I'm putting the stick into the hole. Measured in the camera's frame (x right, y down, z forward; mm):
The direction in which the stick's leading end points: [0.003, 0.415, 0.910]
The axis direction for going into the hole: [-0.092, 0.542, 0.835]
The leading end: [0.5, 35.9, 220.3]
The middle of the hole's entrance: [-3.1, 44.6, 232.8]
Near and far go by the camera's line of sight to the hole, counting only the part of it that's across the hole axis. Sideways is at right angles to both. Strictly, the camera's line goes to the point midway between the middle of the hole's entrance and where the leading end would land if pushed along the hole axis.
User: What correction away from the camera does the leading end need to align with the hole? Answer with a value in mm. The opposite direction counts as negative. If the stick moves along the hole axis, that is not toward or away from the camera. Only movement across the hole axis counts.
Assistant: -1.0

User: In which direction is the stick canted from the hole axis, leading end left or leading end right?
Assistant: right

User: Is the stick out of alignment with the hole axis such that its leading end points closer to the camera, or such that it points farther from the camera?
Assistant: farther

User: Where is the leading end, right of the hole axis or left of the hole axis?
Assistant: right
